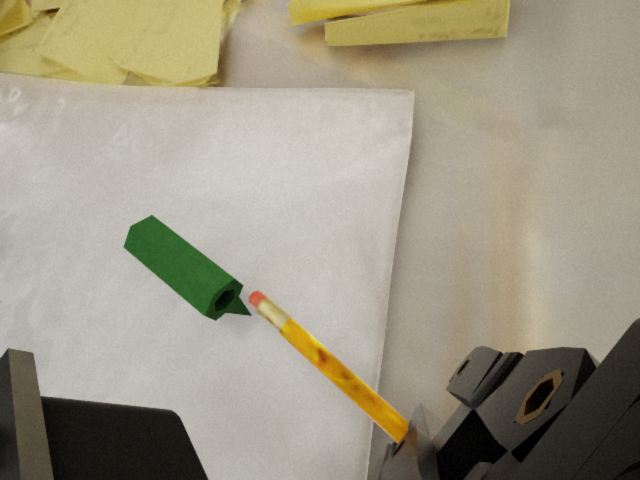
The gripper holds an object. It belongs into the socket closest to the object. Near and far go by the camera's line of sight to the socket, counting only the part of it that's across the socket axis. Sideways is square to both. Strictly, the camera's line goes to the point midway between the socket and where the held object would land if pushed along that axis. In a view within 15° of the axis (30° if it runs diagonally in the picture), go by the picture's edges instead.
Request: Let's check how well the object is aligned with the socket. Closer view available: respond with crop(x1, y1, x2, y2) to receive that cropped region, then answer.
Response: crop(180, 220, 320, 360)
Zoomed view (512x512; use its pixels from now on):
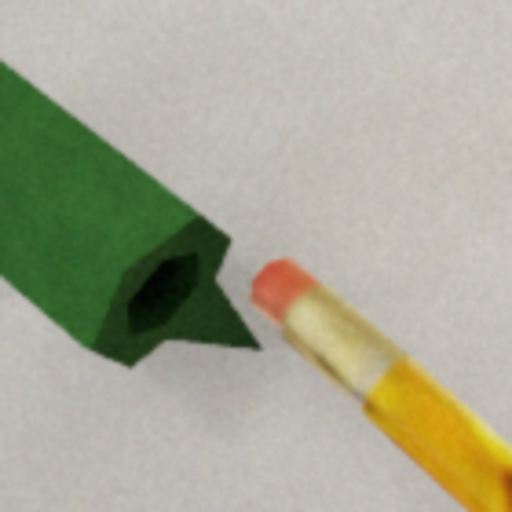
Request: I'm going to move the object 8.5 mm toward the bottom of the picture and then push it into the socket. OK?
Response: No. Tilt the object's back end 4 deg toward the top of the picture and 3 deg to the near side, pivoting on its leading end. Then make that move, and guide it straight in.
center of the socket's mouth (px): [164, 293]
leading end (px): [265, 274]
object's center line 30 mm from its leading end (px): [461, 453]
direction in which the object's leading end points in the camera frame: [-0.74, -0.59, 0.32]
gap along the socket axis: 8.2 mm
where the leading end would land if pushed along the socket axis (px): [212, 233]
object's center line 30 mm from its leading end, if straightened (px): [471, 434]
